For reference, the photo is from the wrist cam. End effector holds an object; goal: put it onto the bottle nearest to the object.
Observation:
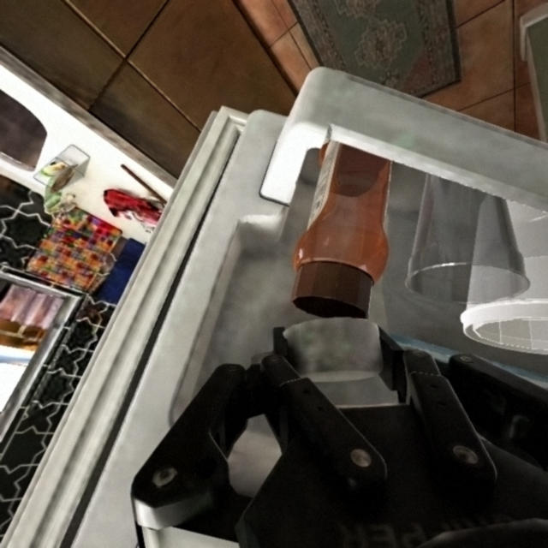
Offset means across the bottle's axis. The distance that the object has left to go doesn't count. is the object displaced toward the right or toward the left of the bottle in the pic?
toward the right

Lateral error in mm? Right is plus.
3 mm

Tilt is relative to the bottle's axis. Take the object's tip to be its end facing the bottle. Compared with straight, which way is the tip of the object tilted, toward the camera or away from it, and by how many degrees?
Away from the camera, 6°

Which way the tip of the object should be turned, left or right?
It should be turned to the right.

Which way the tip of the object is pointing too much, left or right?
It points too much to the left.
